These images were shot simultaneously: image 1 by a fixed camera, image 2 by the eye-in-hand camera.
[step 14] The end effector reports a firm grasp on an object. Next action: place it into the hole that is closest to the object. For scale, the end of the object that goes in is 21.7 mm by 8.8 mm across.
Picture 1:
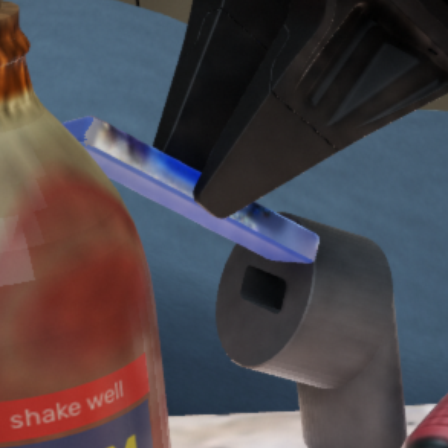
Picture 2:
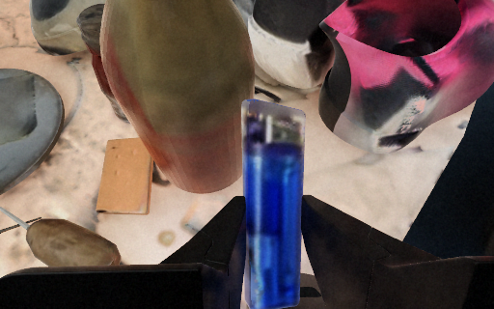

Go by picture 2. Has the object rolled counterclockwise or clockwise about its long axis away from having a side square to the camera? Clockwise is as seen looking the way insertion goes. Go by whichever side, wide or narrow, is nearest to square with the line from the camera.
Counterclockwise

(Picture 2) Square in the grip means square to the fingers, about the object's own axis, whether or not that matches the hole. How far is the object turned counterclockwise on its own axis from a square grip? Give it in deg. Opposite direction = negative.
11

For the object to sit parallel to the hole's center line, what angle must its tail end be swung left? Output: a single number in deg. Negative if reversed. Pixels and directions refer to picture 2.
1

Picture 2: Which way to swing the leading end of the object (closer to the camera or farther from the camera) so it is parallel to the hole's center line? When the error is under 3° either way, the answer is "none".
Closer

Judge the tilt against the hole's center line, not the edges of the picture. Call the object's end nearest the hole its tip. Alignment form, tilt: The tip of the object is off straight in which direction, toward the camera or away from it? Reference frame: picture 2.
The tip is off straight by 9° away from the camera.

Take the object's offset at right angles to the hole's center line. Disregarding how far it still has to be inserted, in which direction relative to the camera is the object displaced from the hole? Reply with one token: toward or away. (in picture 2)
toward

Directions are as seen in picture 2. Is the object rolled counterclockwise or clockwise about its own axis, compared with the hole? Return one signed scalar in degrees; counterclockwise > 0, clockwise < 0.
11
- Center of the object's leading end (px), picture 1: (297, 249)
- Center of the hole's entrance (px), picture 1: (263, 289)
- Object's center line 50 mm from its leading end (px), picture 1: (160, 178)
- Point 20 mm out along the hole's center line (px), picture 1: (205, 272)
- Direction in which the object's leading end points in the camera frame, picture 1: [0.76, 0.37, 0.53]
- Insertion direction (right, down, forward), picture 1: [0.82, 0.23, 0.52]
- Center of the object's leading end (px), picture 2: (271, 304)
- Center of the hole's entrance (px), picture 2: (294, 292)
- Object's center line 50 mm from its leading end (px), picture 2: (272, 185)
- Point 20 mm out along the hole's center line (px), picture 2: (294, 248)
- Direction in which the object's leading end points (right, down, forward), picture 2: [0.01, 0.99, 0.15]
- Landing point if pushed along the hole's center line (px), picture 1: (303, 251)
